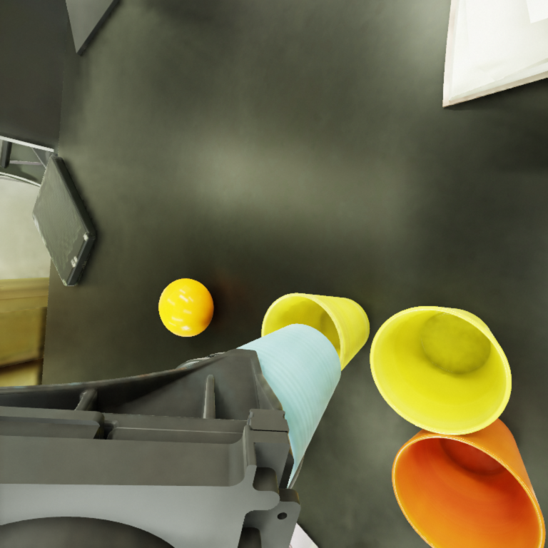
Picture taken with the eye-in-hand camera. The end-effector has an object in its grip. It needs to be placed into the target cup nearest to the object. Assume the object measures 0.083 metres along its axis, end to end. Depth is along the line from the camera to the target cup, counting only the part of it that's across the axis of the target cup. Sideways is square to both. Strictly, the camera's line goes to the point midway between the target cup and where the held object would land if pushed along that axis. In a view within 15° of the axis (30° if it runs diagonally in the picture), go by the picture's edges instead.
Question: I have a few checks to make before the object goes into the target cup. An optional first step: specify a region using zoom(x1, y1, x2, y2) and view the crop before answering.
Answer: zoom(240, 270, 440, 470)
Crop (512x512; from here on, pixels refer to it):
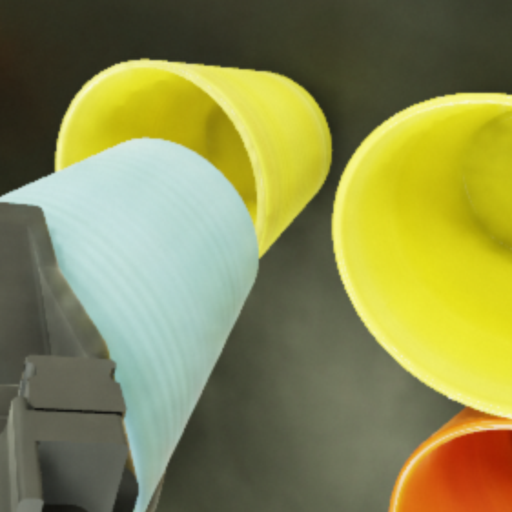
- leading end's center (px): (172, 224)
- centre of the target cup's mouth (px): (150, 183)
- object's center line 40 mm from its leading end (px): (93, 301)
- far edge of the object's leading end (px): (109, 246)
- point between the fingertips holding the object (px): (8, 225)
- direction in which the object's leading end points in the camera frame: [0.58, -0.28, 0.77]
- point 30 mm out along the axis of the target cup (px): (92, 205)
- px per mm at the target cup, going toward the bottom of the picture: 3.3
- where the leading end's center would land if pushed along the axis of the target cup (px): (196, 213)
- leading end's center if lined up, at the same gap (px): (124, 193)
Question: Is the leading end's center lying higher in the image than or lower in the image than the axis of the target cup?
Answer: lower
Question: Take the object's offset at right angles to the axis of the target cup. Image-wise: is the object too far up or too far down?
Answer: Too far down
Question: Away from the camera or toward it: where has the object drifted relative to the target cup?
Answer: Toward it
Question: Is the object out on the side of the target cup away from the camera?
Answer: No
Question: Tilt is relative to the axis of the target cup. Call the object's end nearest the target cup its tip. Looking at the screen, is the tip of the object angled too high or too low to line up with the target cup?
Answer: Too high
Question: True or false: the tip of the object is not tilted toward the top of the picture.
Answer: False
